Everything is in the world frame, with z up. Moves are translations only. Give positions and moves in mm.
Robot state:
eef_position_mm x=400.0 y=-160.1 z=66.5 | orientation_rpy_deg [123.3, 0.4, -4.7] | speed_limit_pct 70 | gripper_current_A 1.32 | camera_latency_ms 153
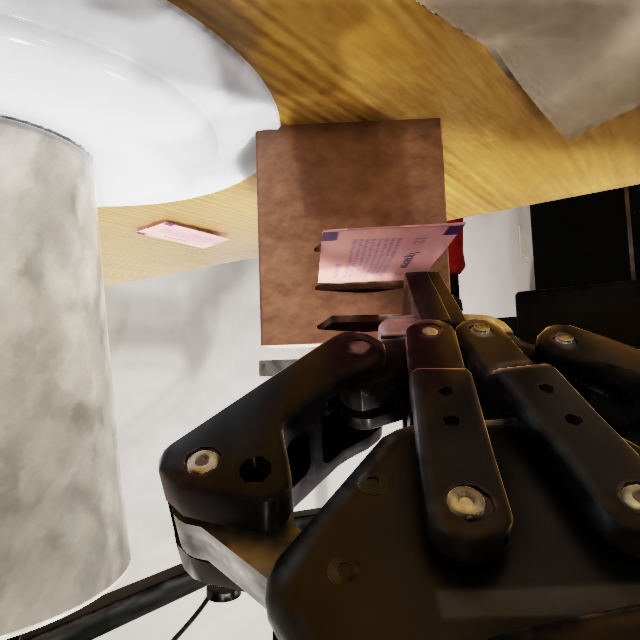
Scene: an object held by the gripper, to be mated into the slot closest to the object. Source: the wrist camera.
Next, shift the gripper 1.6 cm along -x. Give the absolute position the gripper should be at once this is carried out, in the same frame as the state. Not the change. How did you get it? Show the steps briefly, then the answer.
Now at x=400.0 y=-160.1 z=66.5
Move by x=-16.0 y=0.0 z=0.0
x: 400.0 - 16.0 = 384.0
y: -160.1 + 0.0 = -160.1
z: 66.5 + 0.0 = 66.5
So: x=384.0 y=-160.1 z=66.5
